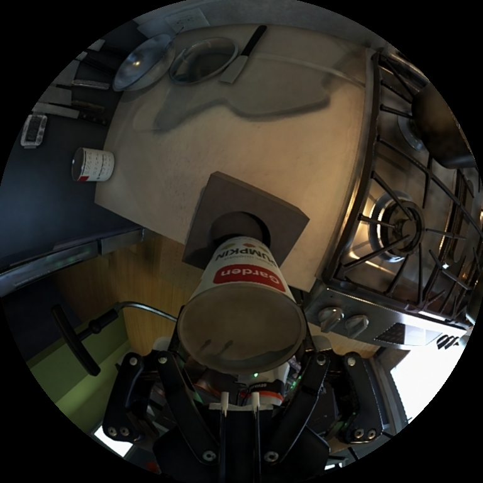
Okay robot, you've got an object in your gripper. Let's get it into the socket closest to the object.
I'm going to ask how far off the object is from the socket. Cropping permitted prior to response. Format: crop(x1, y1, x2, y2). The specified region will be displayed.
crop(120, 180, 370, 430)
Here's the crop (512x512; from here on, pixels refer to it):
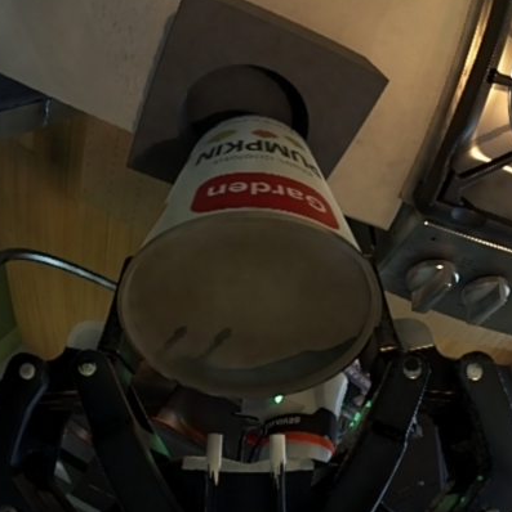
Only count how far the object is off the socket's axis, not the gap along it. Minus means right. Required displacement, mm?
5.4 mm
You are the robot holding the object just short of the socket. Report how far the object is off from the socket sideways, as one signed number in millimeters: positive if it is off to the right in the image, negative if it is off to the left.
+5.4 mm
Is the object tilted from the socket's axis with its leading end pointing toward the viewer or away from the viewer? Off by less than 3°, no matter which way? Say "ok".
Away
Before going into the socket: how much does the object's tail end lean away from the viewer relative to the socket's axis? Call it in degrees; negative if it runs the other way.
-14
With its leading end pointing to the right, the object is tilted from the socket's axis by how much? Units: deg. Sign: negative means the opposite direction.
0
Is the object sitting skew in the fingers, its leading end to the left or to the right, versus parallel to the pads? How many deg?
0°
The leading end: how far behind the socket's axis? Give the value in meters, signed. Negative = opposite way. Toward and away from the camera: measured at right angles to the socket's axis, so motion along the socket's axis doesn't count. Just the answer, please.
0.0242
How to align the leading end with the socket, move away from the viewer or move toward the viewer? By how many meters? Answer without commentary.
Toward, 0.0242 m
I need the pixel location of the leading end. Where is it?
(251, 180)
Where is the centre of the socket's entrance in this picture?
(242, 127)
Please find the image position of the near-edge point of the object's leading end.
(253, 115)
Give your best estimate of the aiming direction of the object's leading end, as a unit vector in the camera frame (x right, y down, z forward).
[0.01, -0.23, 0.97]
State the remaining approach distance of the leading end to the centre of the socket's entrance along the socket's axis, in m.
0.0169 m
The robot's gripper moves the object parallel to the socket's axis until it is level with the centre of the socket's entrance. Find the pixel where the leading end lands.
(251, 163)
